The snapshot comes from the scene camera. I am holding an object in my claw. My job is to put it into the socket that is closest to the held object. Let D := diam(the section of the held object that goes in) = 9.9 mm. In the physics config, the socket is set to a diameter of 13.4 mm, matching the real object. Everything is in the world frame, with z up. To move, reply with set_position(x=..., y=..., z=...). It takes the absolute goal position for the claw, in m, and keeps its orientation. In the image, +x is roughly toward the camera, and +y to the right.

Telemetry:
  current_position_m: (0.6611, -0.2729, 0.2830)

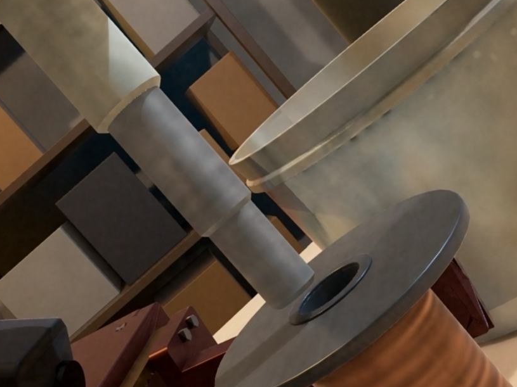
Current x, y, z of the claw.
(0.6611, -0.2729, 0.2830)
